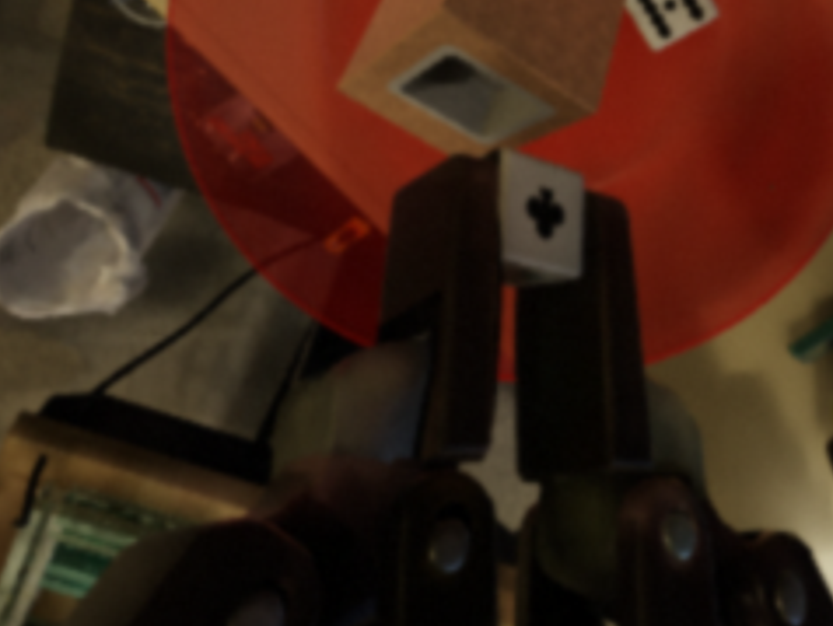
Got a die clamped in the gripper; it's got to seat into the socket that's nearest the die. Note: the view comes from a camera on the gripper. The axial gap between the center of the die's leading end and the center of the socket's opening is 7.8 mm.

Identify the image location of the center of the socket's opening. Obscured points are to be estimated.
(468, 99)

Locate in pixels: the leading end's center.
(512, 168)

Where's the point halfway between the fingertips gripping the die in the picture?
(511, 197)

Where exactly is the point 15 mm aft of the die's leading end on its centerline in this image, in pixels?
(503, 268)

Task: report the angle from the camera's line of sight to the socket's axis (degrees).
60°

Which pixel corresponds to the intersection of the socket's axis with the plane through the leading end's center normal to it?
(452, 140)

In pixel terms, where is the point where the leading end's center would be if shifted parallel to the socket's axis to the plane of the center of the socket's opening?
(526, 126)

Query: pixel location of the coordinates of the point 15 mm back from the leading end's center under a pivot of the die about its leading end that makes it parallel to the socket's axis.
(483, 259)

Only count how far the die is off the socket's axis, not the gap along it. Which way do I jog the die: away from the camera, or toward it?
toward

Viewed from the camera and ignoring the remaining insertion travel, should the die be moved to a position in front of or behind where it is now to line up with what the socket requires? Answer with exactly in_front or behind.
in_front

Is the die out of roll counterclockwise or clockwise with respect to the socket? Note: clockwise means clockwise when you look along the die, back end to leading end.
clockwise

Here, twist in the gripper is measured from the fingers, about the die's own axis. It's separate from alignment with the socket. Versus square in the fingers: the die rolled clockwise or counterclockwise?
clockwise

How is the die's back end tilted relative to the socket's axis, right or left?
right

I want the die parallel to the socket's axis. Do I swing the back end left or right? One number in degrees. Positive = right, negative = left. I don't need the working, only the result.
-12

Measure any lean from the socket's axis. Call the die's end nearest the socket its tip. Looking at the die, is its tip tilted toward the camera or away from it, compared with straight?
toward
